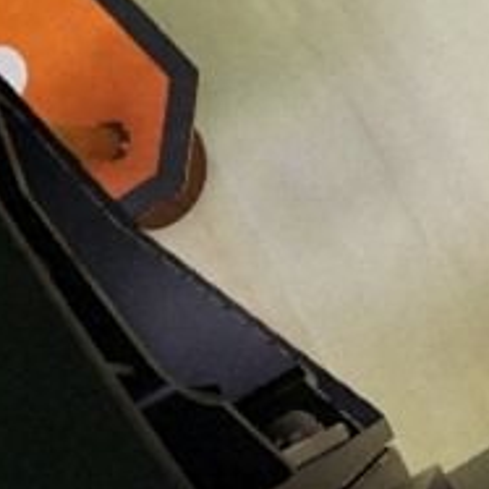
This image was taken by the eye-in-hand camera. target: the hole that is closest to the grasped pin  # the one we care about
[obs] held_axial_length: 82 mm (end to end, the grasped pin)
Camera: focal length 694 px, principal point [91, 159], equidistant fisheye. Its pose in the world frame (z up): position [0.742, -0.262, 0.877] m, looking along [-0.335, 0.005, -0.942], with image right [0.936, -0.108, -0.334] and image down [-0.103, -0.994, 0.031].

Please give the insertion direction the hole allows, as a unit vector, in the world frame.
[0.00, 0.00, -1.00]

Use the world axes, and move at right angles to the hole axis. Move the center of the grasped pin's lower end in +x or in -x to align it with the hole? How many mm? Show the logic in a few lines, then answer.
Move down in the image ≈ -0.5 mm, along [-0.08, -1.00, 0.00]
Move away from the camera ≈ -0.7 mm, along [-1.00, 0.08, 0.00]
x: -0.5 × -0.08 + -0.7 × -1.0 = 0.7 mm
Final answer: 0.7 mm +x

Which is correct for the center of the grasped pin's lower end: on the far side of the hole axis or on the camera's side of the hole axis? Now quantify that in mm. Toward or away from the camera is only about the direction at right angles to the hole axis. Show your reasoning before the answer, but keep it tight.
Leading end at [106, 144], hole at [109, 141]
Gap along the axis ≈ 0.7 mm
Pushed straight in, it lands at [107, 144]
Its miss has a component of 2.7 px away from the camera
Scale that way ≈ 3.87 px/mm
Offset = 2.7 / 3.87 = 0.7 mm
Final answer: 0.7 mm to the far side

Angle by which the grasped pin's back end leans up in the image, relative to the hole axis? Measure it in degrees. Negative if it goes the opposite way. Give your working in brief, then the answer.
Leading end at [106, 144]
20 mm back along its center line: [72, 141]
If it were straight, that would be at [77, 145]
The difference has a component of 3.3 px up in the image
At about 4.59 px/mm, that's 3.3 / 4.59 = 0.7 mm
Its back end leans asin(0.7 / 20) = 2° that way, so its leading end points down in the image
Final answer: +2

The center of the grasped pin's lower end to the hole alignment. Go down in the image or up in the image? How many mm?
0.5 mm up

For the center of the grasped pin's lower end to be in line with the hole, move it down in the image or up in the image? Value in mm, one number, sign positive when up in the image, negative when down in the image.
+0.5

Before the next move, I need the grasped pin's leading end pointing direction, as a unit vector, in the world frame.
[0.06, -0.04, -1.00]

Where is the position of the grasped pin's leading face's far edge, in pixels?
[91, 144]

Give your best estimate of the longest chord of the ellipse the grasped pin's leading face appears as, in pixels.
33

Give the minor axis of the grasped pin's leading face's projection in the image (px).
30

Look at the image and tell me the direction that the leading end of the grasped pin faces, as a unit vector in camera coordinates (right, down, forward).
[0.39, 0.00, 0.92]

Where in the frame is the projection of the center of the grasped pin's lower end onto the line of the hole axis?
[108, 141]
